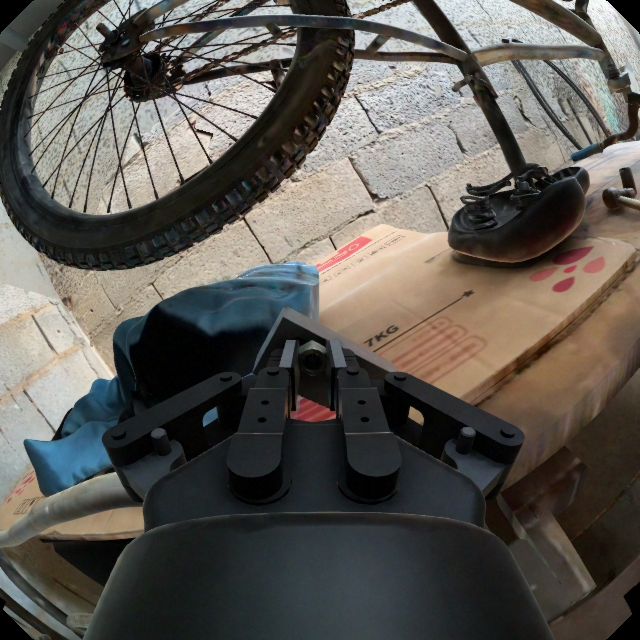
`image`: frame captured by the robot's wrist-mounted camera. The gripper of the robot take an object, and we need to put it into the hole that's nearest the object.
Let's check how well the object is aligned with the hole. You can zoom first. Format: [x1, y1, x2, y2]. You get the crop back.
[240, 290, 360, 410]
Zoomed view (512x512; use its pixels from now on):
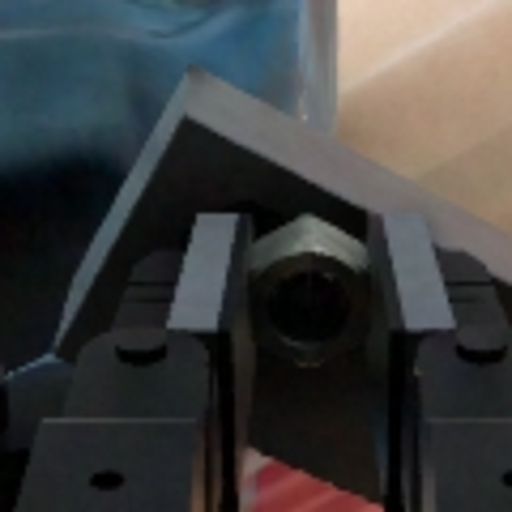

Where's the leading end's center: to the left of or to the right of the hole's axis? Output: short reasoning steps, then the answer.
Leading end at x=307, y=274, hole at x=245, y=268
Gap along the axis ≈ 3.1 mm
Pushed straight in, it lands at x=306, y=265
Its miss has a component of 60.4 px right
Scale that way ≈ 7.67 px/mm
Offset = 60.4 / 7.67 = 7.9 mm
Answer: Right
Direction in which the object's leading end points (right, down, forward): [-0.03, -0.26, 0.96]
